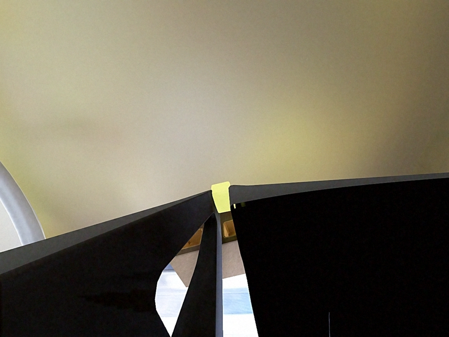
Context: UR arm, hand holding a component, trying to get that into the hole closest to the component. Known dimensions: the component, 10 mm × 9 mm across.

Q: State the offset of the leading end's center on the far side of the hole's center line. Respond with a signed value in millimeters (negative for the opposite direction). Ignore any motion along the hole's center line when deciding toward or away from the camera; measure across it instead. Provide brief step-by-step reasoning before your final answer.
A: Leading end at [226, 206], hole at [234, 227]
Gap along the axis ≈ 11.4 mm
Pushed straight in, it lands at [232, 221]
Its miss has a component of 5.3 px away from the camera
Scale that way ≈ 1.25 px/mm
Offset = 5.3 / 1.25 = 4.2 mm
Answer: 4.2
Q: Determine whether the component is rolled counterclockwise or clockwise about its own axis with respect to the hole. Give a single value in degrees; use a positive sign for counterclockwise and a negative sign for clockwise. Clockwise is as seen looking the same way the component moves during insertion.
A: -3
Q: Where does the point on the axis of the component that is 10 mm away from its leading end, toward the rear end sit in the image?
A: [221, 193]
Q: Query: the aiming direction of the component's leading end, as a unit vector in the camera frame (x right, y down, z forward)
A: [0.26, 0.83, 0.50]
